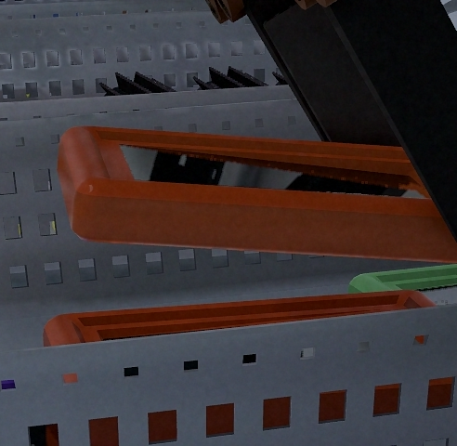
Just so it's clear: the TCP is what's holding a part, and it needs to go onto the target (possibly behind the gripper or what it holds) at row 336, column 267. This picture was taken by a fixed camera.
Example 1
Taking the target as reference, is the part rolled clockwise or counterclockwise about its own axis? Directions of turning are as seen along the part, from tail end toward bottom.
Clockwise

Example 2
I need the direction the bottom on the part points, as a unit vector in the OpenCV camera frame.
[-0.09, 0.97, 0.22]

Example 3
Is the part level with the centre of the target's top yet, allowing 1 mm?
No

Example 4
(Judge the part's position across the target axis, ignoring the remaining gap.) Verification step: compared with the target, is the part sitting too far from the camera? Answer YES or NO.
YES

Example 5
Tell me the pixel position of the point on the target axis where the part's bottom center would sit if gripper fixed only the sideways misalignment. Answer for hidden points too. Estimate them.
[265, 220]

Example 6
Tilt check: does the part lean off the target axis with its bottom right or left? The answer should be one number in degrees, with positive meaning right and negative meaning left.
-6.3

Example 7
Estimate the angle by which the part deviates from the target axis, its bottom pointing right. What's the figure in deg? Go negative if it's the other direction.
-6.3

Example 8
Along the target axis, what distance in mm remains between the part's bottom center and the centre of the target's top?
29.7 mm

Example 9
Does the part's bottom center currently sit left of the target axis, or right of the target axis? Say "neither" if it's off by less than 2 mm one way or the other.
Right

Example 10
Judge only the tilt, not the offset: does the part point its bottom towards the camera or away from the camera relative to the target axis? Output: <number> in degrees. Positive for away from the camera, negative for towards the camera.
-0.6

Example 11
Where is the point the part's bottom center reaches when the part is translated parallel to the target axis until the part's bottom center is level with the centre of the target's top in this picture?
[278, 334]

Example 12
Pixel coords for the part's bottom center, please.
[276, 218]

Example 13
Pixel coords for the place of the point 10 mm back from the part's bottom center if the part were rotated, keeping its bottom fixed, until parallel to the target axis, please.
[276, 178]

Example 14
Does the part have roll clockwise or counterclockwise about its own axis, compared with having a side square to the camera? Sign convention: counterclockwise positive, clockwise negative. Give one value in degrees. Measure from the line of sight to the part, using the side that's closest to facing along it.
11.0
